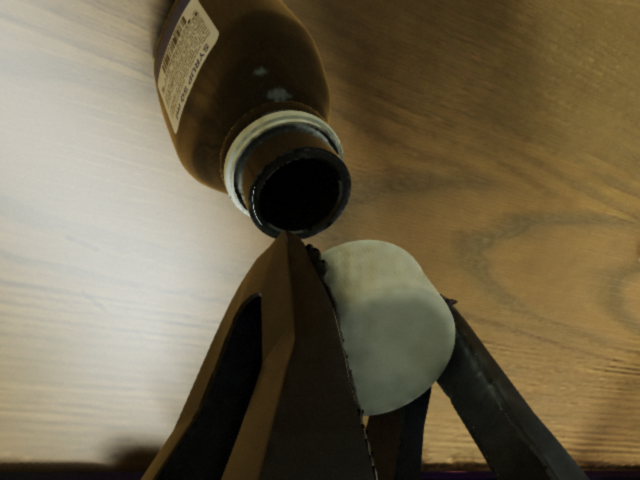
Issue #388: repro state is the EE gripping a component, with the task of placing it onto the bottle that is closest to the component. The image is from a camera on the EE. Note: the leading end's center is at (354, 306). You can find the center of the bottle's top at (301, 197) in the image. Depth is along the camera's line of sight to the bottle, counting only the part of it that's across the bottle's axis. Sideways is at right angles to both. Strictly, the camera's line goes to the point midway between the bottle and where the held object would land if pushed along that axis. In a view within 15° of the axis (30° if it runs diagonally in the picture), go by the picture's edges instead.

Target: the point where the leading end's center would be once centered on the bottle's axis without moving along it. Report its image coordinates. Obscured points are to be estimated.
(350, 281)
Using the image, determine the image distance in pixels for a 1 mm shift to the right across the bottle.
4.5
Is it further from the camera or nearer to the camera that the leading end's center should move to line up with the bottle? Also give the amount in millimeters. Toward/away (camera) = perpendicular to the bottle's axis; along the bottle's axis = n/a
nearer, 6.6 mm
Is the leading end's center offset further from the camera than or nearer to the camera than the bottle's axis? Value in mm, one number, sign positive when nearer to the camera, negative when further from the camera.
-6.6
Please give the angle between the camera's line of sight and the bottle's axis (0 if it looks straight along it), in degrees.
36°
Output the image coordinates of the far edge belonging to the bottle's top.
(321, 233)
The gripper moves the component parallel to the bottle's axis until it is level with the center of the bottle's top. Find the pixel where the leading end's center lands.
(306, 220)
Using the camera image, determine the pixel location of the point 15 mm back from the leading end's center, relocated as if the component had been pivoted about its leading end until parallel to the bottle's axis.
(385, 360)
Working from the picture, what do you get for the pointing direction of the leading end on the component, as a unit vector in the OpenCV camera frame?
[-0.27, -0.47, 0.84]
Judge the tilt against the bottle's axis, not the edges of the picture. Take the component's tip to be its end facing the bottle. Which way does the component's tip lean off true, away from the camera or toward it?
Away
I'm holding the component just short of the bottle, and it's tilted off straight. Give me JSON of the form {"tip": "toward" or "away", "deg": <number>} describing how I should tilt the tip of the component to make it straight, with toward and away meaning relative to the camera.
{"tip": "toward", "deg": 8}
